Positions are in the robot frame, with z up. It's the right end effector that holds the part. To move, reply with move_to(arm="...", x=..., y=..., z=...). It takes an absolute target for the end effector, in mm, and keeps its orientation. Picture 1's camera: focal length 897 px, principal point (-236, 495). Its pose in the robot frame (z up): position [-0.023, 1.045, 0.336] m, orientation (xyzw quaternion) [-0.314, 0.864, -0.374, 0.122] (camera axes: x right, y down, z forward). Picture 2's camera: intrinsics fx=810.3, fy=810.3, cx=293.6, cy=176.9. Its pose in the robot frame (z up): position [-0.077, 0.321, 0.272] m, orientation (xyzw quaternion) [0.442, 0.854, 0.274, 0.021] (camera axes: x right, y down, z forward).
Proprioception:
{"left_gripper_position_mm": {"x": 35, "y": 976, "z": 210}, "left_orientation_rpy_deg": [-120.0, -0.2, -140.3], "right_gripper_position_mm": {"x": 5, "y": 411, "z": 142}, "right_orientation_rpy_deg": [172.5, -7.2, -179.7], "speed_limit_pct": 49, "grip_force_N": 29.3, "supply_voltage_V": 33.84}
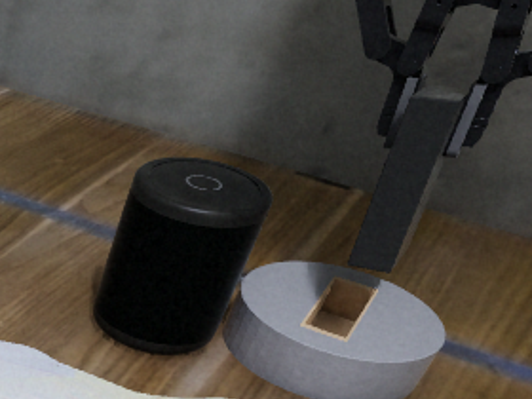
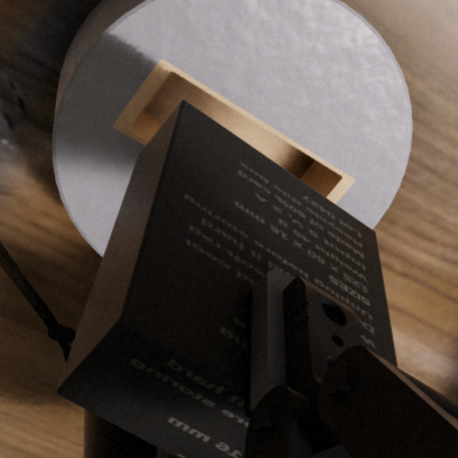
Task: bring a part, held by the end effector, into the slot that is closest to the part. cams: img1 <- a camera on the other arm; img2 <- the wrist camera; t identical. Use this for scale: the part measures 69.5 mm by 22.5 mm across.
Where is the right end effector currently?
{"x": 5, "y": 411, "z": 142}
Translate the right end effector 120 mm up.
move_to(arm="right", x=5, y=411, z=262)
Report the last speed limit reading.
49%
